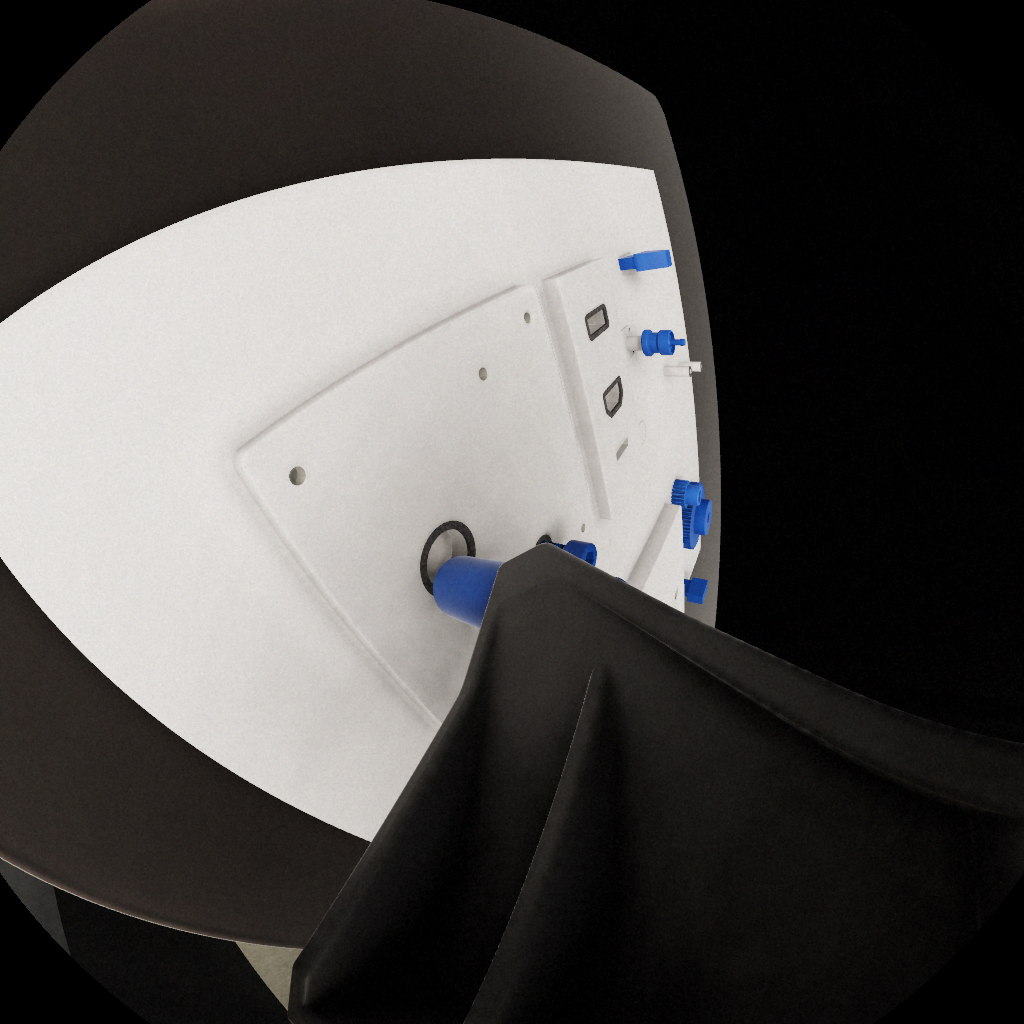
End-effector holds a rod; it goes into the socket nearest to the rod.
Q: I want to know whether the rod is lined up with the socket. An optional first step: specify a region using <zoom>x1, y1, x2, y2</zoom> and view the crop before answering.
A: <zoom>380, 490, 560, 670</zoom>
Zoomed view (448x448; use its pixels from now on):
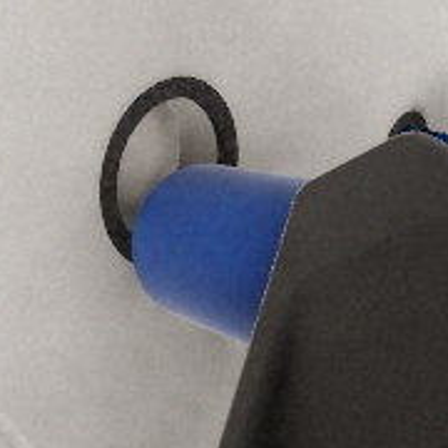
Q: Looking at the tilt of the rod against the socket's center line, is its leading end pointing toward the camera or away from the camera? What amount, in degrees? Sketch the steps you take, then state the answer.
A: Leading end at x=201, y=241
10 mm back along its center line: x=252, y=255
If it were straight, that would be at x=277, y=266
The difference has a component of 21.2 px toward the camera
At about 6.21 px/mm, that's 21.2 / 6.21 = 3.4 mm
Its rear end leans asin(3.4 / 10) = 20° that way, so its leading end points away from the camera
So: 20° away
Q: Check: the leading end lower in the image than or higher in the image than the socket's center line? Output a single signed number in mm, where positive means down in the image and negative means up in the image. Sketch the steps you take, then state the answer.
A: Leading end at x=201, y=241, socket at x=173, y=174
Gap along the axis ≈ 9.7 mm
Pushed straight in, it lands at x=135, y=219
Its miss has a component of 54.8 px down in the image
Scale that way ≈ 9.12 px/mm
Offset = 54.8 / 9.12 = 6.0 mm
So: 6.0
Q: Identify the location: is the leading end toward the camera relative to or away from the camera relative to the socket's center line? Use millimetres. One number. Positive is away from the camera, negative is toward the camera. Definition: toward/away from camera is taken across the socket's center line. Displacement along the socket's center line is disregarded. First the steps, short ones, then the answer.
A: Leading end at x=201, y=241, socket at x=173, y=174
Gap along the axis ≈ 9.7 mm
Pushed straight in, it lands at x=135, y=219
Its miss has a component of 22.8 px toward the camera
Scale that way ≈ 6.21 px/mm
Offset = 22.8 / 6.21 = 3.7 mm
So: -3.7
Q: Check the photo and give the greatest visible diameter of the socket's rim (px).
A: 154
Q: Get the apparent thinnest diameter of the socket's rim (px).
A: 103
